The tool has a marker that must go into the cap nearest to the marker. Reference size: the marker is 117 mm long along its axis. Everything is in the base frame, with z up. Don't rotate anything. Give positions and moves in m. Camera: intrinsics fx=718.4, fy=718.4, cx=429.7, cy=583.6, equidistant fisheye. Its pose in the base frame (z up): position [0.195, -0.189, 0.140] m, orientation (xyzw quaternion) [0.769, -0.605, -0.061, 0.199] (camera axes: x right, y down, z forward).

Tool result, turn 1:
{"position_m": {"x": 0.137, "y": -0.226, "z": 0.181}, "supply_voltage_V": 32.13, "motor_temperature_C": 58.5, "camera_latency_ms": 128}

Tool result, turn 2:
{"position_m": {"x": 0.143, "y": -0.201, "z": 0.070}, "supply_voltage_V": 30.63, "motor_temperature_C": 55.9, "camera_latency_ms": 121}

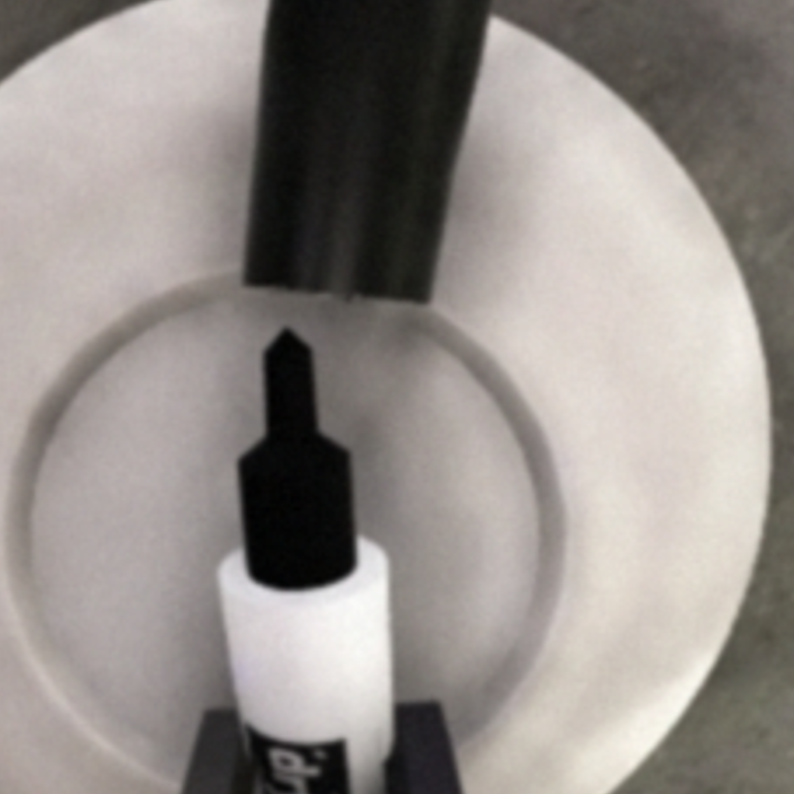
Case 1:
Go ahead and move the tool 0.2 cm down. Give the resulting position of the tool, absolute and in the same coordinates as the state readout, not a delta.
{"x": 0.143, "y": -0.201, "z": 0.068}

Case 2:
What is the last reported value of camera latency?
121 ms
